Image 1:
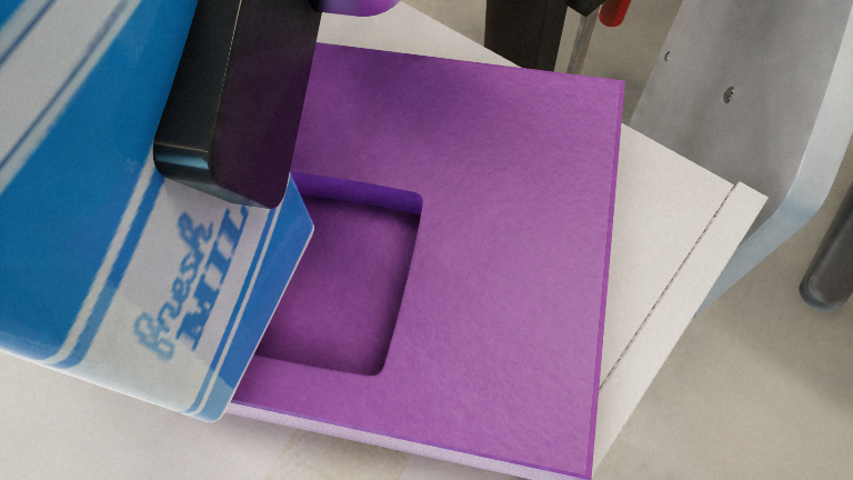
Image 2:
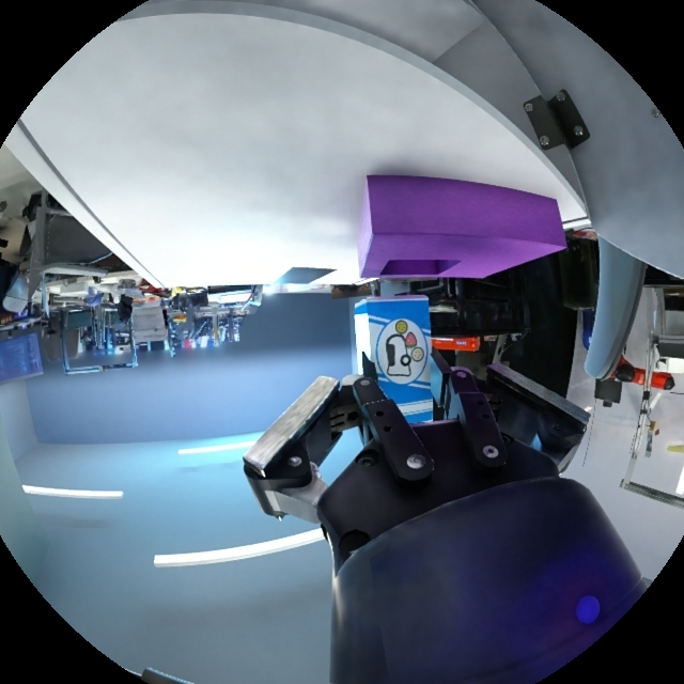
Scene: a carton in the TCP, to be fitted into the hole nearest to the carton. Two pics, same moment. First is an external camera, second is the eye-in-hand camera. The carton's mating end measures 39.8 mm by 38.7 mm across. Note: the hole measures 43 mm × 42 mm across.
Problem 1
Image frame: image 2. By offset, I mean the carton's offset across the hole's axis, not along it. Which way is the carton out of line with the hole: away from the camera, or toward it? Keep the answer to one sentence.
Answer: It is out of line away from the camera.
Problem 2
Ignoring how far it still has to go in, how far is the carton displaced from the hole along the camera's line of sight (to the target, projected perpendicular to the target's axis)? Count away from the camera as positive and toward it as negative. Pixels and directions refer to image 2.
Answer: +11.0 mm
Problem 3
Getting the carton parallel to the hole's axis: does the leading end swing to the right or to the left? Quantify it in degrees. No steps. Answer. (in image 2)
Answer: 1.2 degrees right
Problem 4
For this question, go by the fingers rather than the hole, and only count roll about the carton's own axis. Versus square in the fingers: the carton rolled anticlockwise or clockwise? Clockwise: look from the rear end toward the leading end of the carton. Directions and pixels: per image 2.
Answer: clockwise
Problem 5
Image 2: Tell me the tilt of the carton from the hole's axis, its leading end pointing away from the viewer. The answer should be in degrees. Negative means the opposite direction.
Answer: -0.8
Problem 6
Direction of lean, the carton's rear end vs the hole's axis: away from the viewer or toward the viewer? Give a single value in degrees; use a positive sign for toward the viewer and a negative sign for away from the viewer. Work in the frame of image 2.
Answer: -0.8
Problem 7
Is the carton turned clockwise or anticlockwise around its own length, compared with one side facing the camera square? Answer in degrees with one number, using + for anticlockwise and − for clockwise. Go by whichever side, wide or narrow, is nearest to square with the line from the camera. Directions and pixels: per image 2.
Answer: -18.2
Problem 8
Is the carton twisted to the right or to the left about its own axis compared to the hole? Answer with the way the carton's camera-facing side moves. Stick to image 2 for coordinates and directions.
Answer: right
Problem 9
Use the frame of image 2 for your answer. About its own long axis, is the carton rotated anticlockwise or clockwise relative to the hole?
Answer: clockwise
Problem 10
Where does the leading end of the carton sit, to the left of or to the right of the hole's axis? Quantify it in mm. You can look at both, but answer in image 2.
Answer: 19.4 mm left
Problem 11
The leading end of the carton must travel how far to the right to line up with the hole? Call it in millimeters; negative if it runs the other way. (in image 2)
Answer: +19.4
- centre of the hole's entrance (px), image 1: [311, 262]
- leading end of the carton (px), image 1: [181, 286]
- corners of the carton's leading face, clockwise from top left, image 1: [147, 171], [319, 228], [221, 426], [32, 349]
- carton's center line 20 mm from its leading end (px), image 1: [127, 240]
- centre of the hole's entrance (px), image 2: [417, 268]
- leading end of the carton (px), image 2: [388, 298]
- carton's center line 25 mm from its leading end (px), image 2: [391, 337]
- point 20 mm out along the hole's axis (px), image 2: [420, 301]
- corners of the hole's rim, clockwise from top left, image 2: [389, 259], [464, 260], [438, 274], [378, 275]
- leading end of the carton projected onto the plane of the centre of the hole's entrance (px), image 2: [387, 273]
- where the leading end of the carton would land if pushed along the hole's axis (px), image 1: [215, 315]
